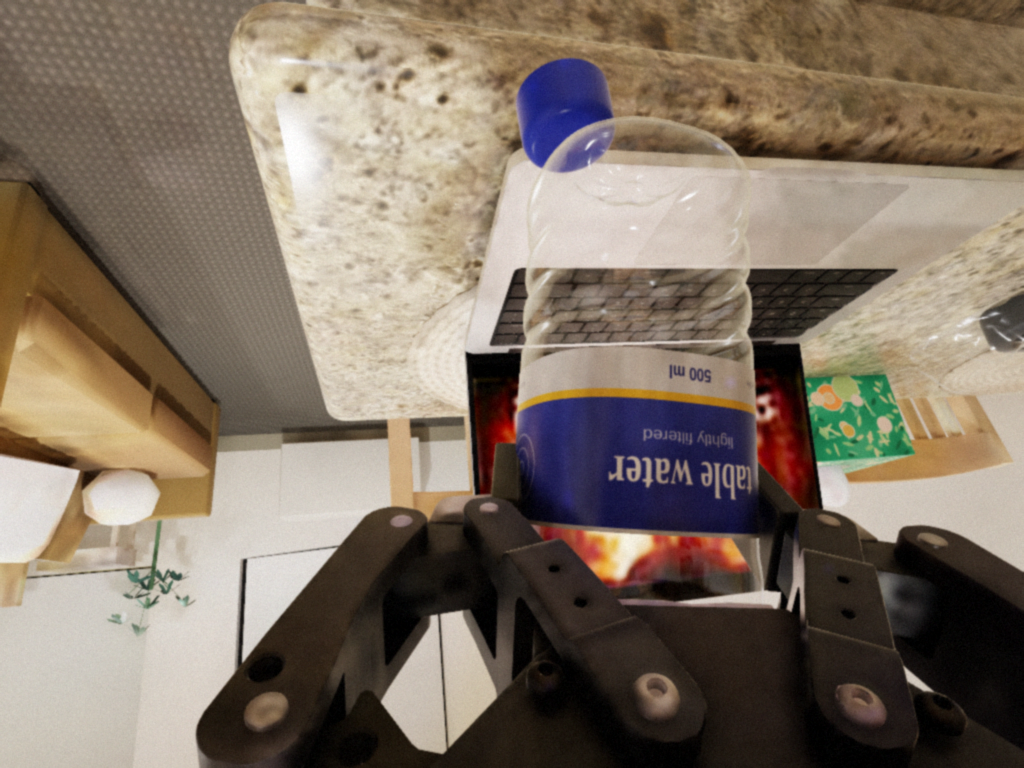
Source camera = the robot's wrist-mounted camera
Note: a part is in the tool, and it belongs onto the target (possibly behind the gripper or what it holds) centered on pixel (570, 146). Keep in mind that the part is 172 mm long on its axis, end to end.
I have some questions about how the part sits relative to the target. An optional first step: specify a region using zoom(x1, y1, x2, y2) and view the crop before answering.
zoom(380, 30, 810, 460)
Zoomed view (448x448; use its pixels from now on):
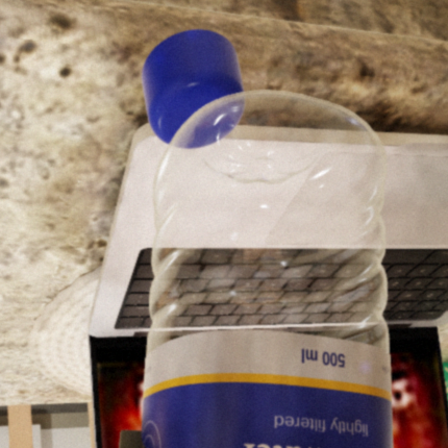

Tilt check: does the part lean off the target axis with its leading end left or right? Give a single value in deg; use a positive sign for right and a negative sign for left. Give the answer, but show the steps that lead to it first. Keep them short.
Leading end at (263, 145)
50 mm back along its center line: (260, 305)
If it were straight, that would be at (296, 295)
The difference has a component of 36.8 px left
At about 3.75 px/mm, that's 36.8 / 3.75 = 9.8 mm
Its tail end leans asin(9.8 / 50) = 11° that way, so its leading end points right
Final answer: +11

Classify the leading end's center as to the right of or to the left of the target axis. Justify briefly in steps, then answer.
Leading end at (263, 145), target at (198, 121)
Gap along the axis ≈ 14.3 mm
Pushed straight on, it lands at (254, 107)
Its miss has a component of 58.1 px right
Scale that way ≈ 3.34 px/mm
Offset = 58.1 / 3.34 = 17.4 mm
Final answer: Right

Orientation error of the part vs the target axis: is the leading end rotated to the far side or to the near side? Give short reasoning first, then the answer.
If it were straight, the part would be seen about 52° from end-on
It's seen about 58° from end-on
Its tail end leans 58 - 52 = 6° to the far side, so its leading end points to the near side
Final answer: Near side
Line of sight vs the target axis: 48 degrees
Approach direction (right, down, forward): [-0.11, -0.94, 0.34]
